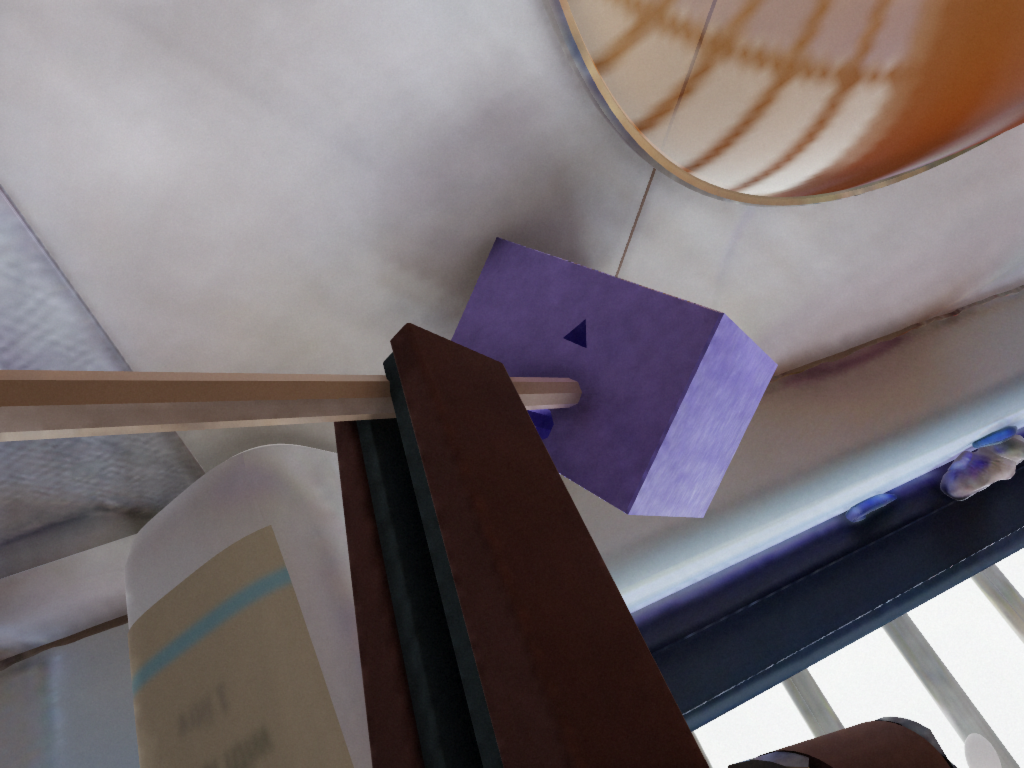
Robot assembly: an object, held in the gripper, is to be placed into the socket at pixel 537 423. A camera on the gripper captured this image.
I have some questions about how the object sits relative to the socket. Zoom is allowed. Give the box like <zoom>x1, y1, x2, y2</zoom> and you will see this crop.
<zoom>500, 330, 700, 530</zoom>
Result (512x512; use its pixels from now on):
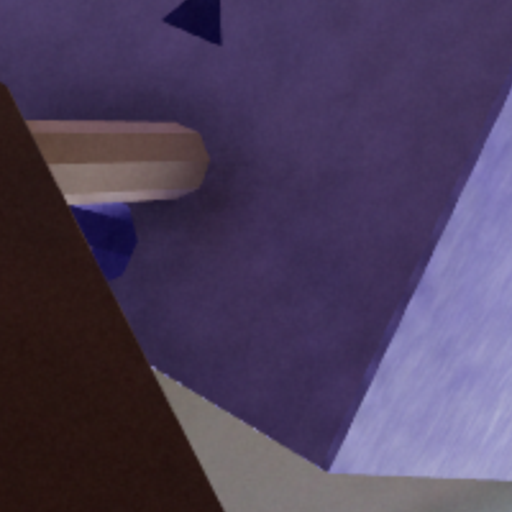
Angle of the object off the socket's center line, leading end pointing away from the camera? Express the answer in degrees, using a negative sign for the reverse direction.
5
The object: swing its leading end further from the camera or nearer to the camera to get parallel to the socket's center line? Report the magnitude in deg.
5° nearer
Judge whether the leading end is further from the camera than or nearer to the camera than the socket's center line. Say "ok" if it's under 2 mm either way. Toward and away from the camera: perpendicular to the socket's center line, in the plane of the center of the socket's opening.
Nearer
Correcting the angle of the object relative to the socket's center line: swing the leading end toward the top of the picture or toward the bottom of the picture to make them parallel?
Down
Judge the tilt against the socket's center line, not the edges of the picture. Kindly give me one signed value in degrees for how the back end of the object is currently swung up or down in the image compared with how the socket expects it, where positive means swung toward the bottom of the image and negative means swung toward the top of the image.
+10°
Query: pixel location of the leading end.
[175, 160]
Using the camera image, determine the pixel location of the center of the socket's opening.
[96, 239]
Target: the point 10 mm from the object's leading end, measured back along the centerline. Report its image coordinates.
[121, 161]
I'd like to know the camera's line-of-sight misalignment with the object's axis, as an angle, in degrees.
27
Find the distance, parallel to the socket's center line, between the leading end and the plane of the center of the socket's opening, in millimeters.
4 mm
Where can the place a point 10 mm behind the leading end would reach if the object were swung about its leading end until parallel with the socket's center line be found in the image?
[117, 139]
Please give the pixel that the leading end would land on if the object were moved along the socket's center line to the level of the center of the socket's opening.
[194, 167]
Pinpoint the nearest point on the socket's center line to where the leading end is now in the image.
[75, 234]
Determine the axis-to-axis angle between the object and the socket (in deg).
11
